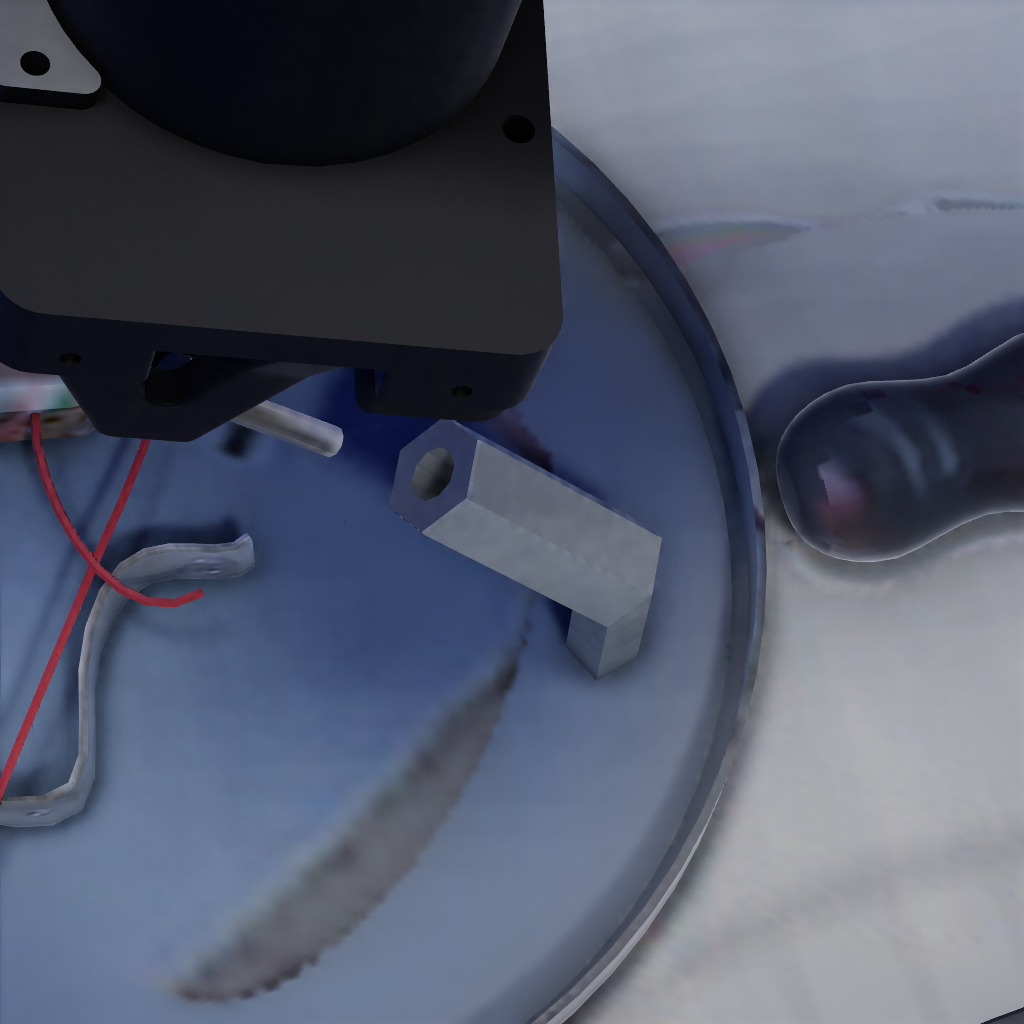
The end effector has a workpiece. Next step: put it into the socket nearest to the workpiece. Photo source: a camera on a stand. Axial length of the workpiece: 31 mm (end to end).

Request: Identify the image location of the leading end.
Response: (332, 441)

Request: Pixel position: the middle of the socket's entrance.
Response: (432, 473)

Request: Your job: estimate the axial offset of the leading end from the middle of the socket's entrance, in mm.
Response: 13

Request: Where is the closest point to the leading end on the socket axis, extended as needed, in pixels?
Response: (374, 443)

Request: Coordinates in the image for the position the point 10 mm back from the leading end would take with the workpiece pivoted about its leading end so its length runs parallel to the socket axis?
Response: (285, 416)

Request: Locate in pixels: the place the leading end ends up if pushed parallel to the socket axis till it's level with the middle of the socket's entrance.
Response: (390, 471)

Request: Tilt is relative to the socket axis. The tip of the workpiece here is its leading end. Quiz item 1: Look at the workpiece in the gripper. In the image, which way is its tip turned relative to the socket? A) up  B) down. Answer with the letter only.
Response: A

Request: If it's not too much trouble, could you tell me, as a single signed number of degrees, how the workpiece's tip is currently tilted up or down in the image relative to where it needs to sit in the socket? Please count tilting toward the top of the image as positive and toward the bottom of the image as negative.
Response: +6°

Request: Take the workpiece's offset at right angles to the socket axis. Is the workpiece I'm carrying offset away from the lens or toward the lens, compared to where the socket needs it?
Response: It's offset away from the lens.

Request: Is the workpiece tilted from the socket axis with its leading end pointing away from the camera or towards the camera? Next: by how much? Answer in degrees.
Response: 1° towards
